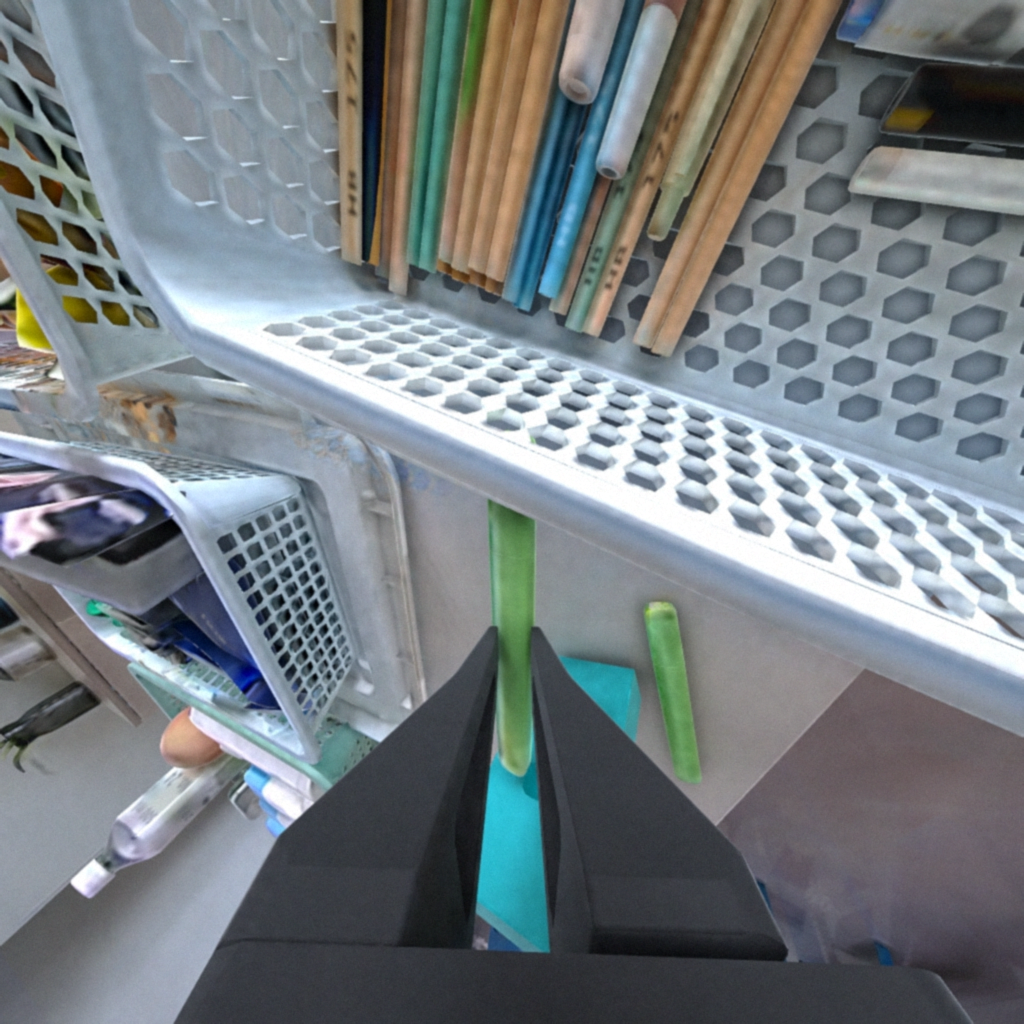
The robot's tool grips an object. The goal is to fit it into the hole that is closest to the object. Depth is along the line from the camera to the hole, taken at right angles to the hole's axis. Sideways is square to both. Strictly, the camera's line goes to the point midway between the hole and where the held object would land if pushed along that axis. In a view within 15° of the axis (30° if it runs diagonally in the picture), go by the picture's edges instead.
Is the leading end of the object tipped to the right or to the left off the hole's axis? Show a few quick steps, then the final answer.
Leading end at (514, 764)
50 mm back along its center line: (513, 680)
If it were straight, that would be at (476, 684)
The difference has a component of 35.4 px to the right
At about 2.65 px/mm, that's 35.4 / 2.65 = 13.4 mm
Its back end leans asin(13.4 / 50) = 16° that way, so its leading end points to the left
=> left

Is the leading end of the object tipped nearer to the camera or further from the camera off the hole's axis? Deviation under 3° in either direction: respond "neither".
further

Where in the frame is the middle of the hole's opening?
(543, 782)

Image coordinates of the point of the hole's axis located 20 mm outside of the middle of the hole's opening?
(531, 754)

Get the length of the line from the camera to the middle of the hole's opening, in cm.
19.1 cm

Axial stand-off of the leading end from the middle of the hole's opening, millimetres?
17.9 mm

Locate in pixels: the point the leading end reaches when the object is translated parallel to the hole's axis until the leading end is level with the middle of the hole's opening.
(526, 788)

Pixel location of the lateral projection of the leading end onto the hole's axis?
(532, 757)
